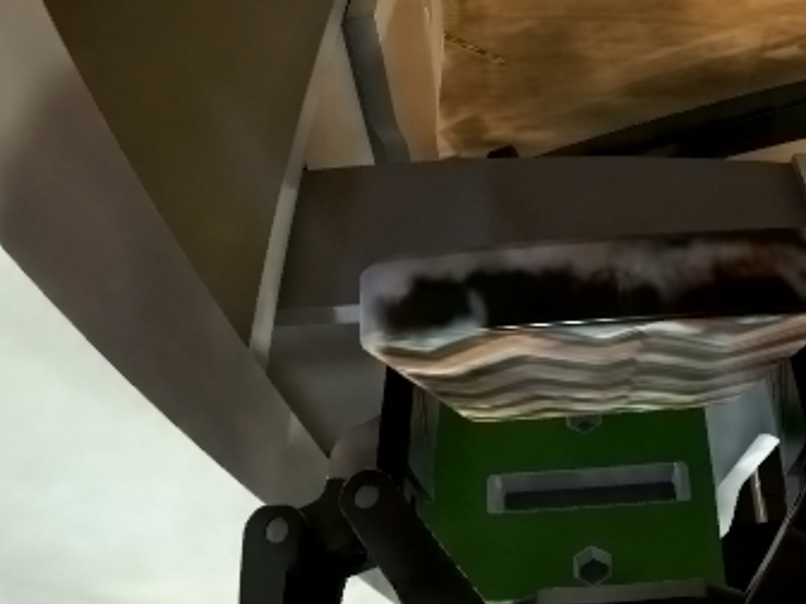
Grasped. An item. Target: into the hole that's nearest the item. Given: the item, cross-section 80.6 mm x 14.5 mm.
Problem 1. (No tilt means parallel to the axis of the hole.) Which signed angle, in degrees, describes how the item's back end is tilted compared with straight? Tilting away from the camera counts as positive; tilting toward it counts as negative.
-16°
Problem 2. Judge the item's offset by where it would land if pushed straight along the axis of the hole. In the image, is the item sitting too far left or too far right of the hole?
Right
